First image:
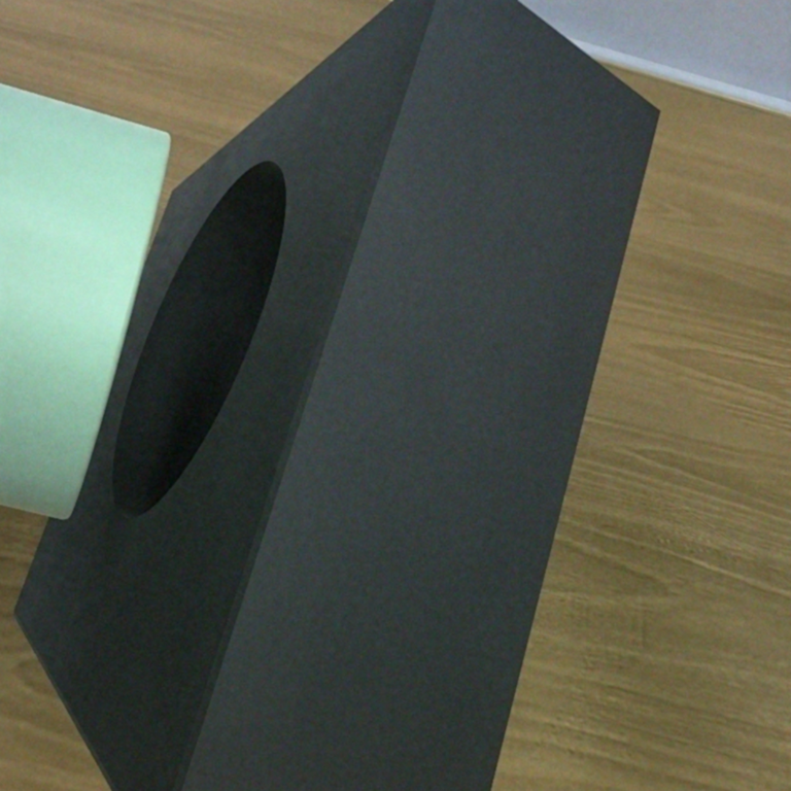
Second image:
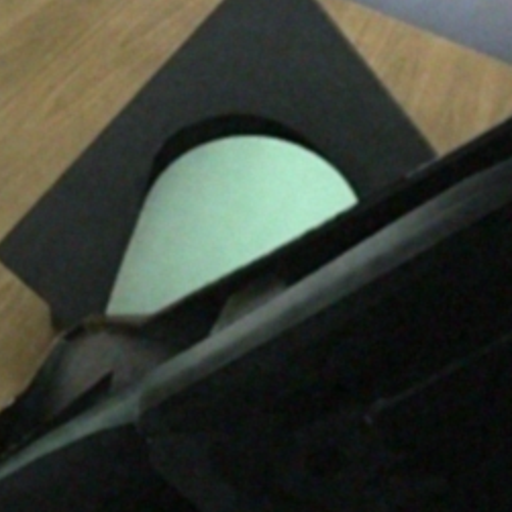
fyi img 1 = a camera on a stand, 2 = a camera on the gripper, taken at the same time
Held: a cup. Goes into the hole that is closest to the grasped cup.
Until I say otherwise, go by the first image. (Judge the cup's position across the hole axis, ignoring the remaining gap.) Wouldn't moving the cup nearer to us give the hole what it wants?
No
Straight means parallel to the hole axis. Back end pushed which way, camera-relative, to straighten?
Toward the camera.
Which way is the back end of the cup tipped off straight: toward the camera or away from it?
The back end is tipped away from the camera.
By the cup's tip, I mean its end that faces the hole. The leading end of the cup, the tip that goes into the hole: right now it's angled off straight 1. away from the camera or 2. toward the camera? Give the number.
2
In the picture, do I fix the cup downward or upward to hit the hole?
Fix it upward in the picture.
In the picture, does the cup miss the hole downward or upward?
It misses downward in the picture.
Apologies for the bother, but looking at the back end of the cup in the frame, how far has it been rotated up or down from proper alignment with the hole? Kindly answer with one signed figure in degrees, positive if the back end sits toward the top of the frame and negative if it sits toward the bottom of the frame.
-7.2°
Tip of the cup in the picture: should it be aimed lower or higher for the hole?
lower
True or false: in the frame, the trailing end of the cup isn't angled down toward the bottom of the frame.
False
